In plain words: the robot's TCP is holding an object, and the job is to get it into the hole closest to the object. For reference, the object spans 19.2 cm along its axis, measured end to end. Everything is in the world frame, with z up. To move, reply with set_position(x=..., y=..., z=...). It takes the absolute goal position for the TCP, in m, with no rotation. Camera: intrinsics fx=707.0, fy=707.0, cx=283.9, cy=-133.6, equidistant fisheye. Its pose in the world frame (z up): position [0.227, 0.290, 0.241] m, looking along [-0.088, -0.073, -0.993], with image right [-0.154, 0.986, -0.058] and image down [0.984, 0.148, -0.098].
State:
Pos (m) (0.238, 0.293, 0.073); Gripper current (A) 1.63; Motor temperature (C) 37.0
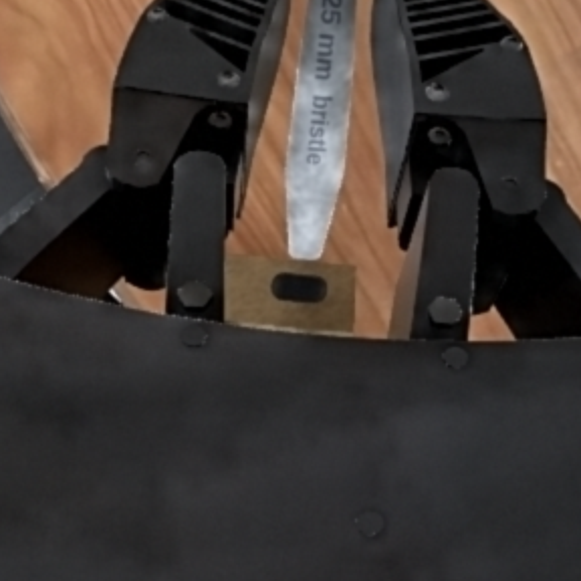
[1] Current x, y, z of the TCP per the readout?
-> (0.238, 0.293, 0.073)
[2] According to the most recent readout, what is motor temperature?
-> 37.0 C
